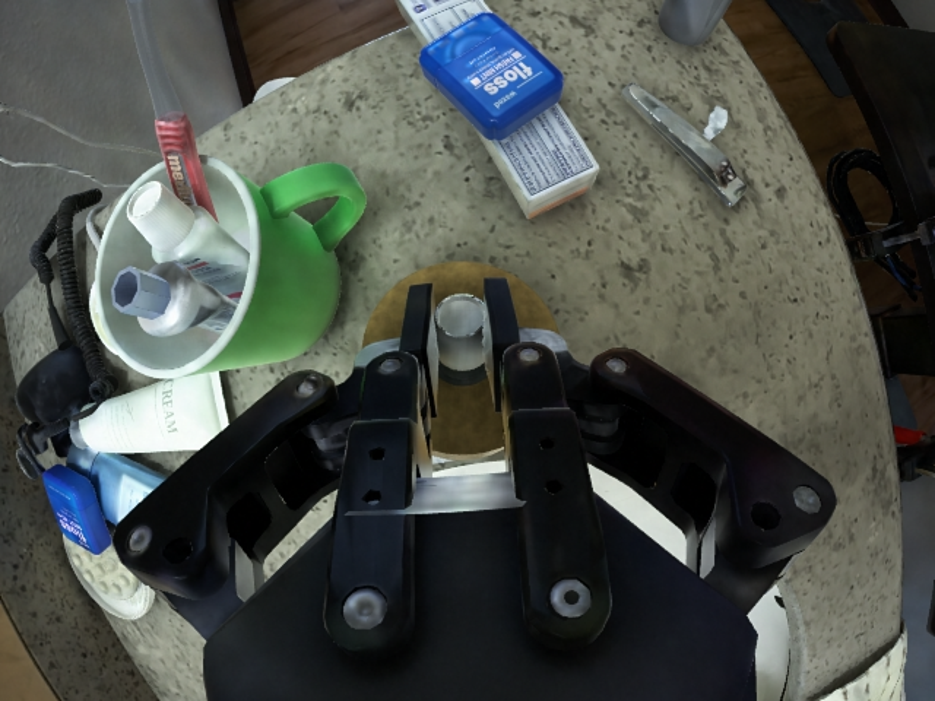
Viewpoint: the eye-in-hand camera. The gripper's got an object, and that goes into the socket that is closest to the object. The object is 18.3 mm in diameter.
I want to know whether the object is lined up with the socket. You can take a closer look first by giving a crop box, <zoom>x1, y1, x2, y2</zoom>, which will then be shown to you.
<zoom>410, 290, 560, 440</zoom>
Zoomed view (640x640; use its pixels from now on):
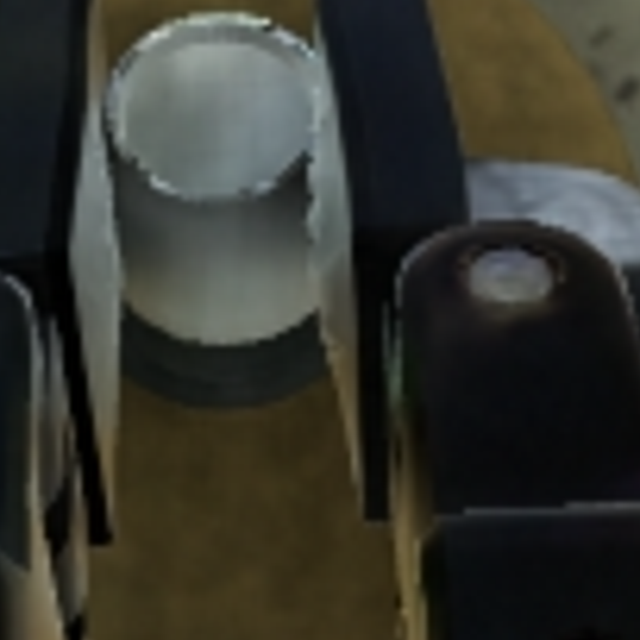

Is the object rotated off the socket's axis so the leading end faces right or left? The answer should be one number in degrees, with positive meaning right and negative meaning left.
5

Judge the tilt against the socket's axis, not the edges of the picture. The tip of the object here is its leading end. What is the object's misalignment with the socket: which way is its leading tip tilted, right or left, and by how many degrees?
Right, 5 degrees

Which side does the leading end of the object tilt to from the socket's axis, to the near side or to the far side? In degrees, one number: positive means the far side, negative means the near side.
-9

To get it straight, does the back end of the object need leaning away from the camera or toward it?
Toward the camera
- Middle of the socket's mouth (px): (224, 261)
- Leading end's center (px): (227, 237)
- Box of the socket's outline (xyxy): [99, 143, 349, 381]
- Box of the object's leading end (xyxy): [105, 130, 351, 348]
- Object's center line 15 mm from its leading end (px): (217, 136)
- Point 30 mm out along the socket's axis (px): (239, 125)
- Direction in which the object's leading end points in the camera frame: [0.04, 0.44, 0.89]
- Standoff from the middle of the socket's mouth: 8.6 mm
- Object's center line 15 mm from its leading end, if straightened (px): (235, 169)
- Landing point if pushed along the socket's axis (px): (224, 270)
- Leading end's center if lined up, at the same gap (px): (228, 228)
